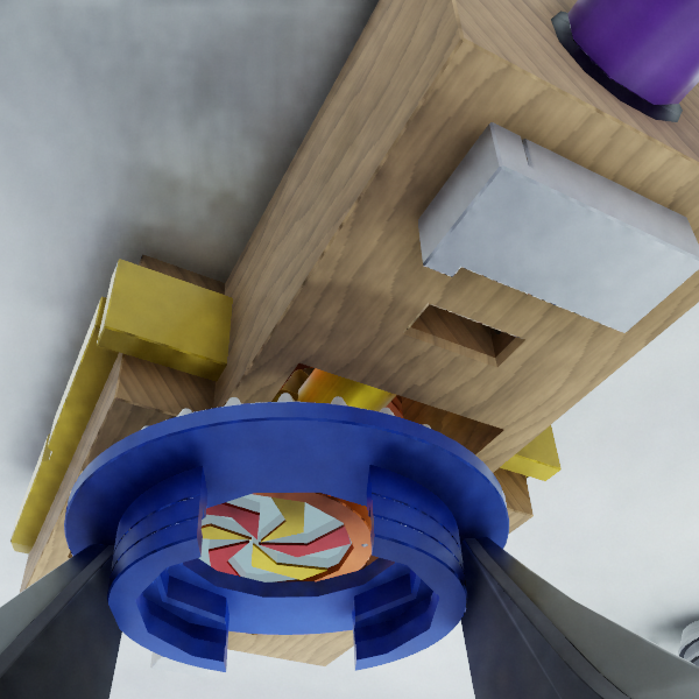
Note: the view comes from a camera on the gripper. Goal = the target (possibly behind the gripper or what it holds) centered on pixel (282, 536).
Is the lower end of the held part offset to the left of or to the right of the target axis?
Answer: Right
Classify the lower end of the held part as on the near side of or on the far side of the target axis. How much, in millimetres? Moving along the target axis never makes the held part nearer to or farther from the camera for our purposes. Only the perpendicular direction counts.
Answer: Near side, 27 mm
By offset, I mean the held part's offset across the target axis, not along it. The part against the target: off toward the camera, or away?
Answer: toward the camera
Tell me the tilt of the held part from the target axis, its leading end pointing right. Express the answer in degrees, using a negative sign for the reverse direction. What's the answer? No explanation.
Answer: -1
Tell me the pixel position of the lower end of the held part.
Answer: [289, 511]
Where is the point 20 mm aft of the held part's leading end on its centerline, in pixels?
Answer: [288, 609]
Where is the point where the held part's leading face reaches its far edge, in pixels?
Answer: [286, 593]
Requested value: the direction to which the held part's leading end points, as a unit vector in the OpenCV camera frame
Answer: [-0.02, -0.80, 0.61]
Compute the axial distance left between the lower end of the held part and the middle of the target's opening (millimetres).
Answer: 9 mm
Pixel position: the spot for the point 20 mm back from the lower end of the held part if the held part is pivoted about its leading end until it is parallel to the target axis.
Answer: [287, 609]
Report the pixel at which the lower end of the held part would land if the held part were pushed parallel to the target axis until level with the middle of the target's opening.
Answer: [290, 469]
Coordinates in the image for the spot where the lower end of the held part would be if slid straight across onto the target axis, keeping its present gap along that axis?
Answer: [281, 575]
